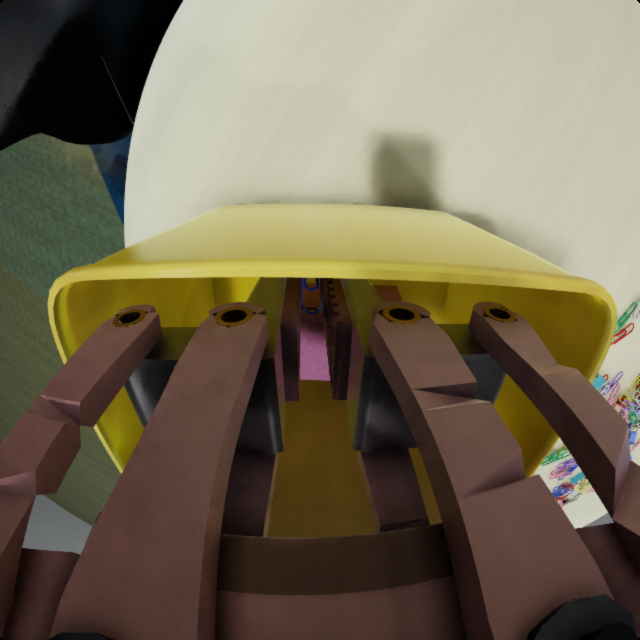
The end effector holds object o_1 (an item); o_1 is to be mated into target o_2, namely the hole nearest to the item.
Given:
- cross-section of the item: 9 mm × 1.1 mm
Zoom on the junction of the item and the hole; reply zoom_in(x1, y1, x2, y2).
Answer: zoom_in(240, 250, 340, 350)
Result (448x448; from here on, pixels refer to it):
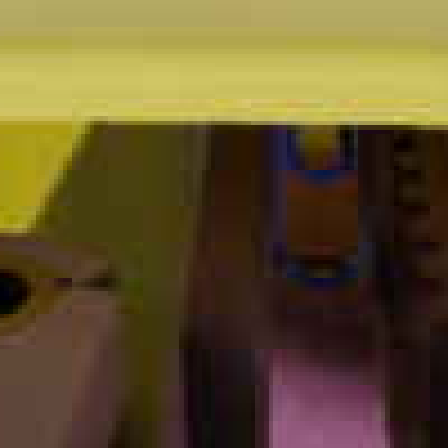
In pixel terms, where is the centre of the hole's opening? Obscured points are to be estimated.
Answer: (323, 262)
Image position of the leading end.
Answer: (318, 287)
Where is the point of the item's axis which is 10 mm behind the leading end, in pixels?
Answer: (318, 178)
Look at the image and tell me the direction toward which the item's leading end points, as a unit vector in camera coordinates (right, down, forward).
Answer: [-0.01, 0.88, 0.47]
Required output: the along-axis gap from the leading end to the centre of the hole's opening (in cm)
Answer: 0.1 cm
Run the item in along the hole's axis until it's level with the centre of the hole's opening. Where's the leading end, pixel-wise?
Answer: (318, 300)
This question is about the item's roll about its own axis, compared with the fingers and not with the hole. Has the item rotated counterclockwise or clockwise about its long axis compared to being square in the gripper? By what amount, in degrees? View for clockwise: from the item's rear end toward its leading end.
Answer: clockwise, 22°
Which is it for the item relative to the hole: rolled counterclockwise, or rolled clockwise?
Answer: clockwise
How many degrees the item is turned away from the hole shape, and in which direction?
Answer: 16° clockwise
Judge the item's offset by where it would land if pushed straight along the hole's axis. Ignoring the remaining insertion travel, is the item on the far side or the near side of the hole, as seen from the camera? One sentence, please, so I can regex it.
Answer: It is on the near side.
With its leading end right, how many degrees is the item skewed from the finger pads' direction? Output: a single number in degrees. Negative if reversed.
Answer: 0
